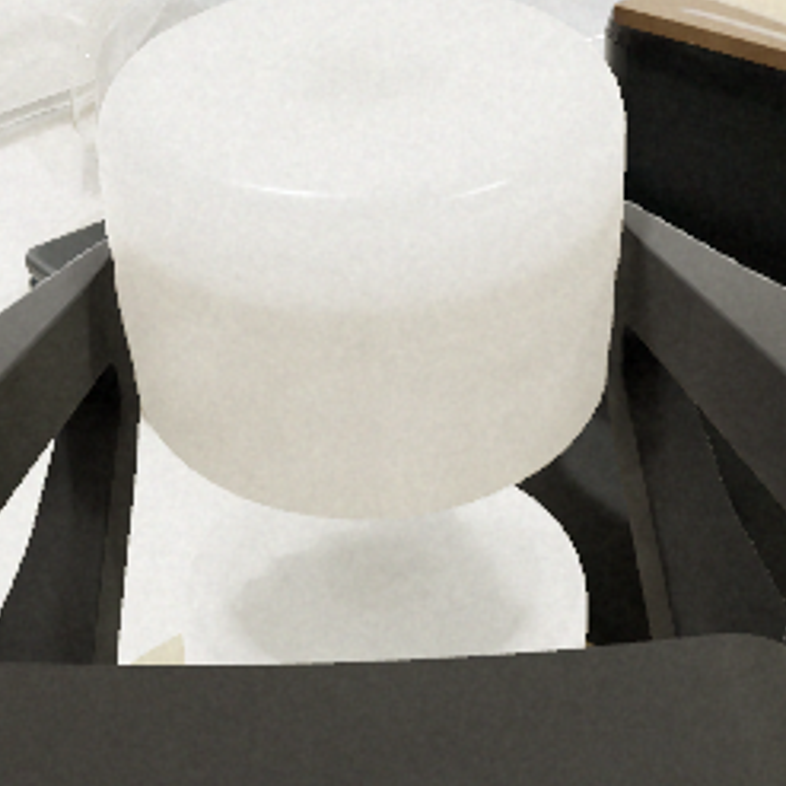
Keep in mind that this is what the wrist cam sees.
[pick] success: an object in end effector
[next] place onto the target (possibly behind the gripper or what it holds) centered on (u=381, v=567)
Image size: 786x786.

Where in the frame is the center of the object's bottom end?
(371, 344)

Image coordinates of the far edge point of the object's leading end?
(365, 213)

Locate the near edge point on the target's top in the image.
(389, 718)

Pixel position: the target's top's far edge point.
(376, 448)

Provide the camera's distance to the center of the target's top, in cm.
15.6 cm

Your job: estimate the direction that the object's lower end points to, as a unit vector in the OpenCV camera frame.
[0.02, 0.84, 0.54]

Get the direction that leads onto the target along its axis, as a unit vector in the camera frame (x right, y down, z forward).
[0.02, 0.90, 0.44]

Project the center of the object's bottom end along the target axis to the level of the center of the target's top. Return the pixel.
(380, 554)

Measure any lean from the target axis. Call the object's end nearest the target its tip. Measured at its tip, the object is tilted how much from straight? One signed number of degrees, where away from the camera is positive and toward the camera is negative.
+7°

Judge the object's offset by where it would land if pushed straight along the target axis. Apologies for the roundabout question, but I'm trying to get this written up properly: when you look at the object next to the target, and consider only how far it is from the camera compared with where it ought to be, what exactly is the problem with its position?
It's too far from the camera

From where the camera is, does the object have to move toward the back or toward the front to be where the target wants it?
front

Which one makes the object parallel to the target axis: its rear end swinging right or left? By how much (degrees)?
0°

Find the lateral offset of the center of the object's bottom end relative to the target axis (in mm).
2.6 mm
